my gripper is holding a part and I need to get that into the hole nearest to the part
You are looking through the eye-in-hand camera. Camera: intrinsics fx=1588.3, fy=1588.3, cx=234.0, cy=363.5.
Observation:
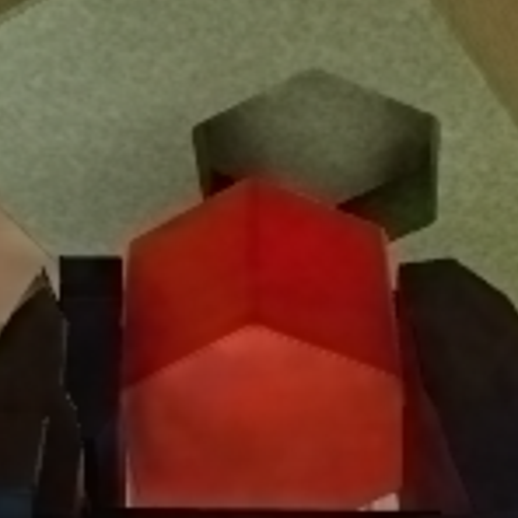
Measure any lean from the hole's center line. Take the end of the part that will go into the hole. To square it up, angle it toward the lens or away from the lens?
Toward the lens

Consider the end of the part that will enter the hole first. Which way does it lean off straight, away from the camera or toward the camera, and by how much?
Away from the camera, 6°

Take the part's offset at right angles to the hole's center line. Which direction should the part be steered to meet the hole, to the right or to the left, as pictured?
It should be steered to the right.

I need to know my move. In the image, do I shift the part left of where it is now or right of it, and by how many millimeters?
Right of it, 7.2 mm
